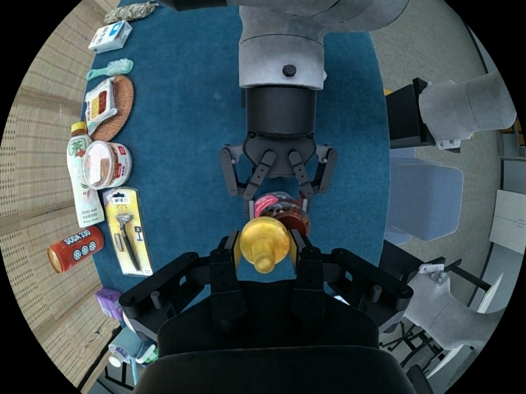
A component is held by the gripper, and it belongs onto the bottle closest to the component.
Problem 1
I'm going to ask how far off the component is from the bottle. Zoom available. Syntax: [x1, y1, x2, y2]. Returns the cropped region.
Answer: [180, 170, 340, 330]
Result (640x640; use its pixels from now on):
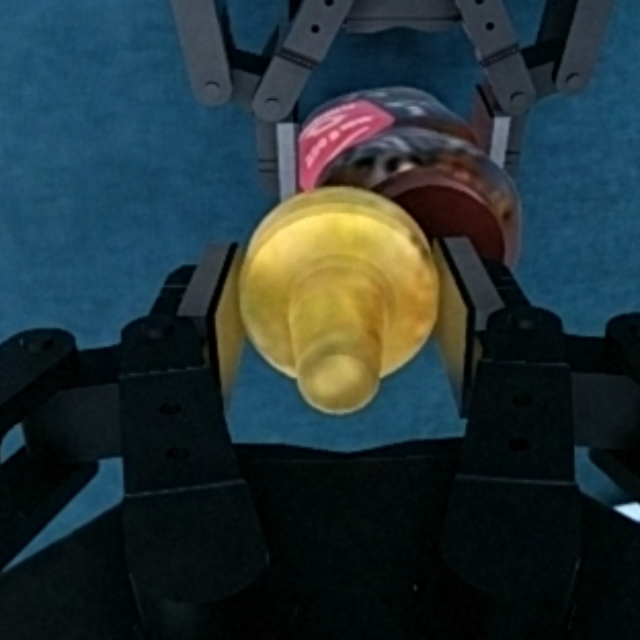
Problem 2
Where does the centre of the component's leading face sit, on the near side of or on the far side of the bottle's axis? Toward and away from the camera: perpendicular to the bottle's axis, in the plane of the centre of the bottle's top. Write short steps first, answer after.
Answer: Leading end at (338, 276), bottle at (432, 258)
Gap along the axis ≈ 12.5 mm
Pushed straight on, it lands at (334, 257)
Its miss has a component of 34.9 px to the near side
Scale that way ≈ 3.88 px/mm
Offset = 34.9 / 3.88 = 9.0 mm
Answer: Near side
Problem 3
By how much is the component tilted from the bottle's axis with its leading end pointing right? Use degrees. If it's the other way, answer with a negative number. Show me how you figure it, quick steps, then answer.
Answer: Leading end at (338, 276)
30 mm back along its center line: (339, 334)
If it were straight, that would be at (349, 335)
The difference has a component of 8.9 px left
At about 5.46 px/mm, that's 8.9 / 5.46 = 1.6 mm
Its tail end leans asin(1.6 / 30) = 3° that way, so its leading end points right
Answer: 3
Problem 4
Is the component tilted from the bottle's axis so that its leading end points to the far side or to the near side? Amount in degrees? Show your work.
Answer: If it were straight, the component would be seen about 22° from end-on
It's seen about 21° from end-on
Its tail end leans 22 - 21 = 1° to the near side, so its leading end points to the far side
Answer: 1 degree to the far side
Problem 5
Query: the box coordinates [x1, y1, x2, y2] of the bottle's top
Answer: [356, 186, 504, 326]
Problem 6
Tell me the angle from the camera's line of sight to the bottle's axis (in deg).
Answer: 23
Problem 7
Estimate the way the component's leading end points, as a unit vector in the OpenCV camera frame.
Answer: [0.00, -0.14, 0.99]
